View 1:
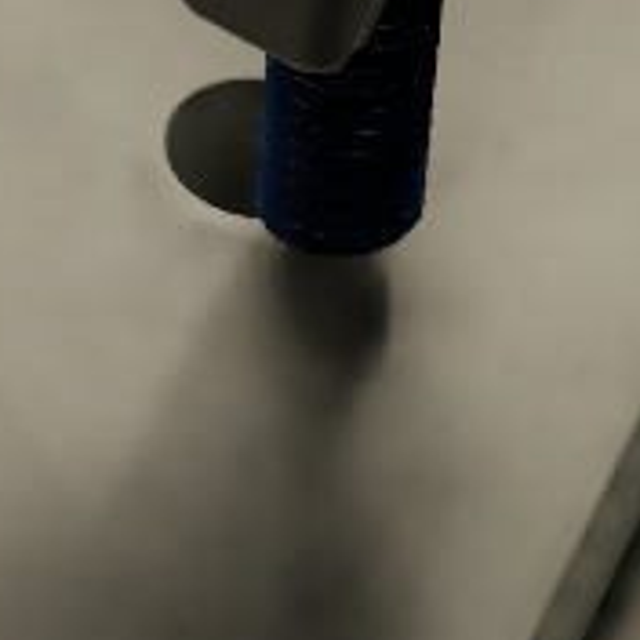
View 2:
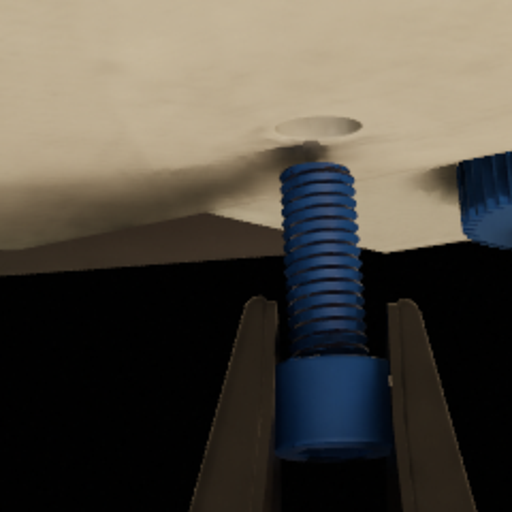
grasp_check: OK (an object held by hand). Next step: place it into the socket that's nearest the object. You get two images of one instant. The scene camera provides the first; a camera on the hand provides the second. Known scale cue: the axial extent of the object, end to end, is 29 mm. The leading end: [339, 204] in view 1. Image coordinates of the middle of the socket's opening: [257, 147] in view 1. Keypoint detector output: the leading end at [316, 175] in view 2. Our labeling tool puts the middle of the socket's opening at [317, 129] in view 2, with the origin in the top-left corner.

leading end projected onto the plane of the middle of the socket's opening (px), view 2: [315, 147]
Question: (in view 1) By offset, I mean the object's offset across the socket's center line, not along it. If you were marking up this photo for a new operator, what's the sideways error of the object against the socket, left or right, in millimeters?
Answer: Right, 4 mm
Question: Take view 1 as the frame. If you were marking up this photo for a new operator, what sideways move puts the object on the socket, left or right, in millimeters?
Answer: Left, 4 mm
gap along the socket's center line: 3 mm
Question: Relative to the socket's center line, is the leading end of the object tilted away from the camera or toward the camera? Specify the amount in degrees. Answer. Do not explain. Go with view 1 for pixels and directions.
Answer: toward, 6°
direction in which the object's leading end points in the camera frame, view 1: [-0.08, 0.73, 0.68]
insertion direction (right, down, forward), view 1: [-0.14, 0.65, 0.75]
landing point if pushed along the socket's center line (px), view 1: [331, 247]
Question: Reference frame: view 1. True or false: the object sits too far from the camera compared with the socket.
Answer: False
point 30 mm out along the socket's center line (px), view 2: [335, 435]
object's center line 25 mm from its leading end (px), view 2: [333, 415]
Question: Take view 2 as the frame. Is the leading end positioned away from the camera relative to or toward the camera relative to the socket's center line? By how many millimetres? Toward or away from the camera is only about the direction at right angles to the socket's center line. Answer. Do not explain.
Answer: away, 7 mm
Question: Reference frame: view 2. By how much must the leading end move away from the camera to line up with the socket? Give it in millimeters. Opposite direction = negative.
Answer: -7
